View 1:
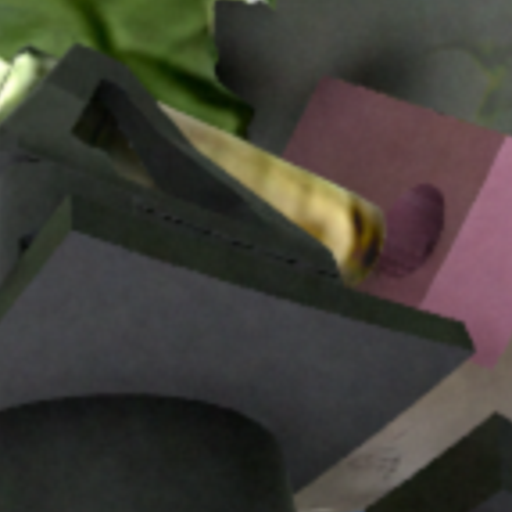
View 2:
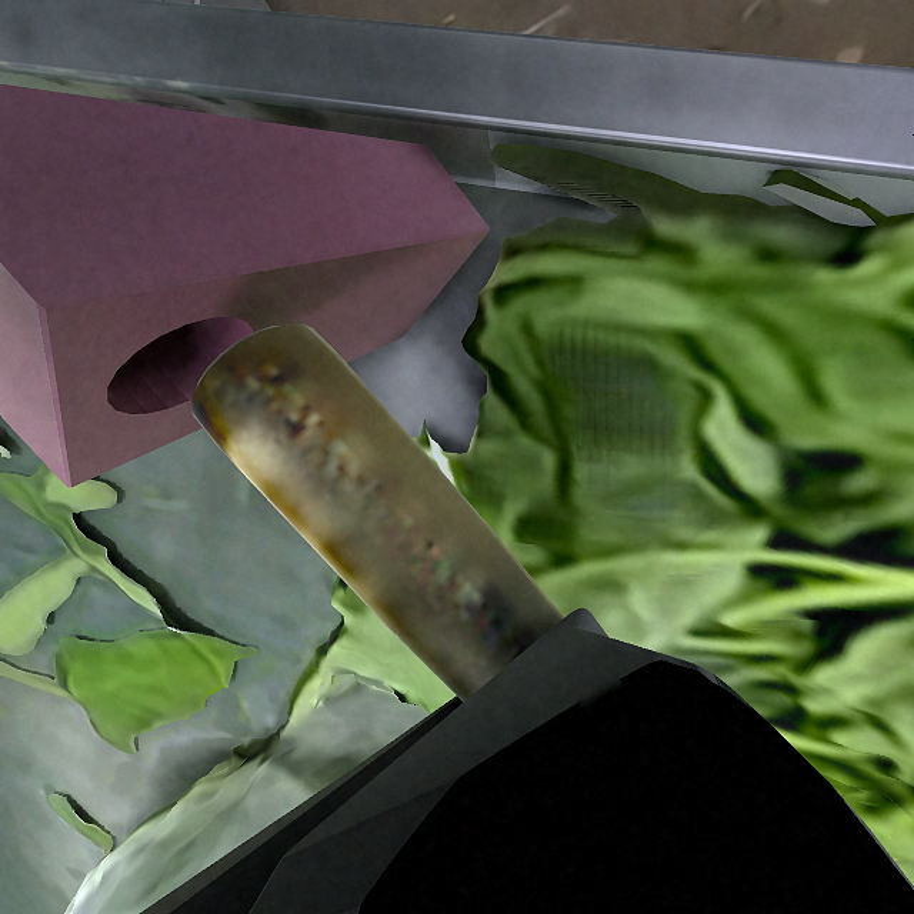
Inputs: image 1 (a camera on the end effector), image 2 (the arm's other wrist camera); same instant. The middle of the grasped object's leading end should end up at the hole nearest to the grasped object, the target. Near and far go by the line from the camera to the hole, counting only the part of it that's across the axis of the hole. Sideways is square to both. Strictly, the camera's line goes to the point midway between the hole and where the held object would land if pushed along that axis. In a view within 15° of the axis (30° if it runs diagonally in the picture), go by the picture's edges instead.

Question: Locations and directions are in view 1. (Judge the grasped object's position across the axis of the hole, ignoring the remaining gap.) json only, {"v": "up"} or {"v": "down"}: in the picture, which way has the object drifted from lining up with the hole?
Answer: {"v": "down"}
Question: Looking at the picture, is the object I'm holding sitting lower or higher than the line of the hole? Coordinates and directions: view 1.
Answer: lower
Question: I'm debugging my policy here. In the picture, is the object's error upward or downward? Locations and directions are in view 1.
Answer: Downward
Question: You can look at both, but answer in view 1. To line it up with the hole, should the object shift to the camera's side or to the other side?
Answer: the camera's side
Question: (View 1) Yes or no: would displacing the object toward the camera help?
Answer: Yes
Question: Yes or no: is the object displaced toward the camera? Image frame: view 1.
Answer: No
